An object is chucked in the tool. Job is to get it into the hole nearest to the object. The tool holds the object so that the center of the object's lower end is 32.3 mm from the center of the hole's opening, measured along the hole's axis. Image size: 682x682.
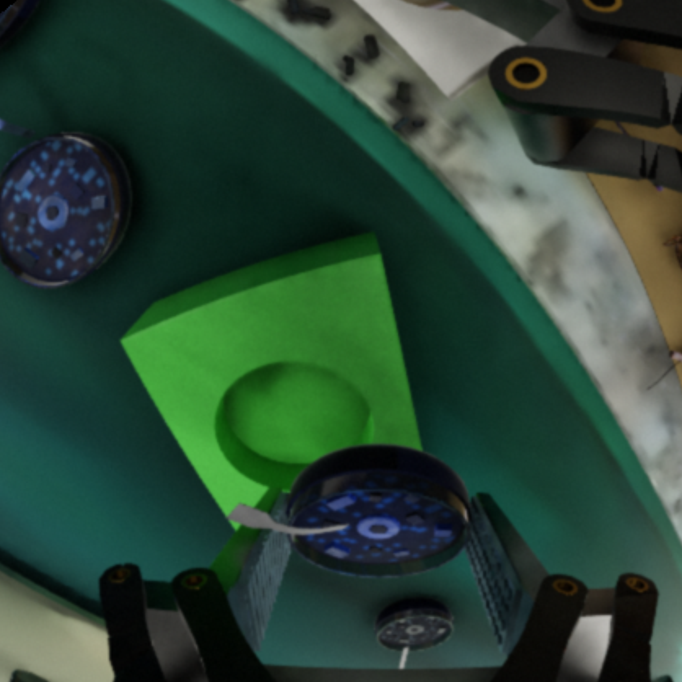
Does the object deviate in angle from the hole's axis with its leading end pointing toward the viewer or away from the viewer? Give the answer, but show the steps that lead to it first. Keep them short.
If it were straight, the object would be seen about 45° from end-on
It's seen about 56° from end-on
Its back end leans 56 - 45 = 11° away from the viewer, so its leading end points toward the viewer
Answer: Toward

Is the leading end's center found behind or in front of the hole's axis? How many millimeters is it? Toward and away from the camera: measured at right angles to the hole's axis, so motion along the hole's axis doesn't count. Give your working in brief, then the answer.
Leading end at (378, 492), hole at (293, 433)
Gap along the axis ≈ 32.3 mm
Pushed straight in, it lands at (373, 439)
Its miss has a component of 6.8 px away from the viewer
Scale that way ≈ 1.9 px/mm
Offset = 6.8 / 1.9 = 3.6 mm
Answer: Behind, 3.6 mm

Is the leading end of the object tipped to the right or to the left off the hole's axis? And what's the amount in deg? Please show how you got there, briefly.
Leading end at (378, 492)
30 mm back along its center line: (378, 566)
If it were straight, that would be at (386, 557)
The difference has a component of 6.5 px to the left
At about 2.99 px/mm, that's 6.5 / 2.99 = 2.2 mm
Its back end leans asin(2.2 / 30) = 4° that way, so its leading end points to the right
Answer: Right, 4 degrees

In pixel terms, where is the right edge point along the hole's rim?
(373, 432)

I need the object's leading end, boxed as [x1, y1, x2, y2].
[298, 439, 459, 532]

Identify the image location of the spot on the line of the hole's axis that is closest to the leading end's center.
(287, 486)
